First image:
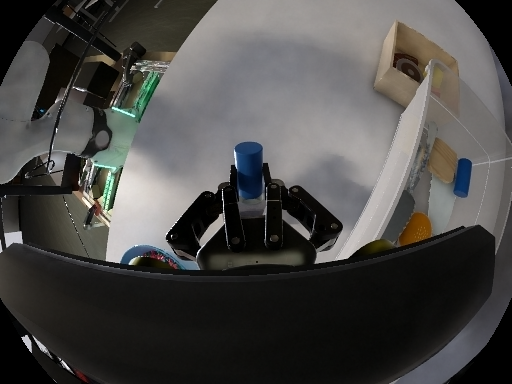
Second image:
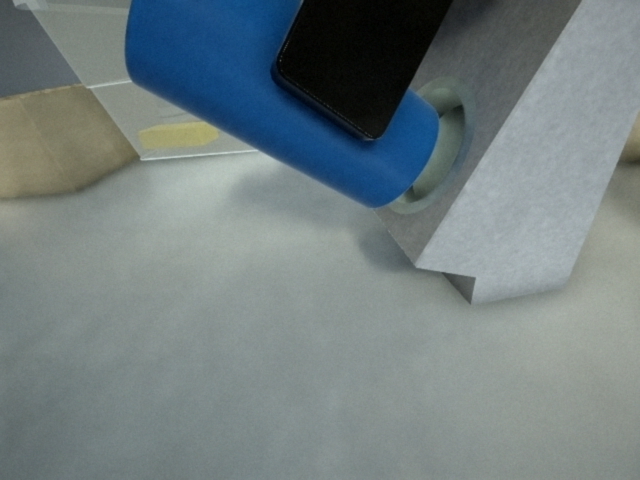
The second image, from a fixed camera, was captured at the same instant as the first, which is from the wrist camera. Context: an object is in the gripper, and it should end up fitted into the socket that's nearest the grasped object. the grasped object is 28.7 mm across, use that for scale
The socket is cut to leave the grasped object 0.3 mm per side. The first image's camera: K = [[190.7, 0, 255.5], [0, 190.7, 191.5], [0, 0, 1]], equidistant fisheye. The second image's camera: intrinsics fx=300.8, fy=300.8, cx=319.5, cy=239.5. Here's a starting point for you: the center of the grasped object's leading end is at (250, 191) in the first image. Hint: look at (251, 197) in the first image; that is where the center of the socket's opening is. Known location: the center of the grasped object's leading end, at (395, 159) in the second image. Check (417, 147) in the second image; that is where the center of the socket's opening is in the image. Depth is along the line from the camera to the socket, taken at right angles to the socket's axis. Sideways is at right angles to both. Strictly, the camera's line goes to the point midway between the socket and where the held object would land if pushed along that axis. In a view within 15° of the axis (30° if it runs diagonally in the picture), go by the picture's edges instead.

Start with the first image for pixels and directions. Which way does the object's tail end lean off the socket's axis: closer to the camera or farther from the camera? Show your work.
If it were straight, the object would be seen about 62° from end-on
It's seen about 49° from end-on
Its tail end leans 62 - 49 = 13° closer to the camera, so its leading end points farther from the camera
=> Closer

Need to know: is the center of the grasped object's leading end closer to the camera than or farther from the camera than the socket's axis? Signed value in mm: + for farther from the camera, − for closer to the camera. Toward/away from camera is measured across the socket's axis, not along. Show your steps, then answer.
The first image: leading end at (250, 191), socket at (251, 197)
The second image: leading end at (395, 159), socket at (417, 147)
Let g be the gap along the axis, d the offset away from the first image's camera, and s the offset to the right in the first image
s ≈ 0.0 mm
In the first image it looks 7.1 mm out along the axis: 0.87 g + 0.5 d = 7.1
In the second image it looks 4.3 mm across the axis (down is positive): 0.98 d + 0.18 s = 4.3
Solving: g = 5.6 mm, d = 4.4 mm
=> +4.4
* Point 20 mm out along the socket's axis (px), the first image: (250, 181)
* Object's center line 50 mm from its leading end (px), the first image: (248, 153)
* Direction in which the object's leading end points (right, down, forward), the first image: [0.02, 0.76, 0.65]
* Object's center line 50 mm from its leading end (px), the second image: (201, 33)
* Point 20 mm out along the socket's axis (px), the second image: (350, 124)
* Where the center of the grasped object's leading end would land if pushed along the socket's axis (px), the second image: (412, 164)
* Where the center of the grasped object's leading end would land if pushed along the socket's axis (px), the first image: (251, 195)
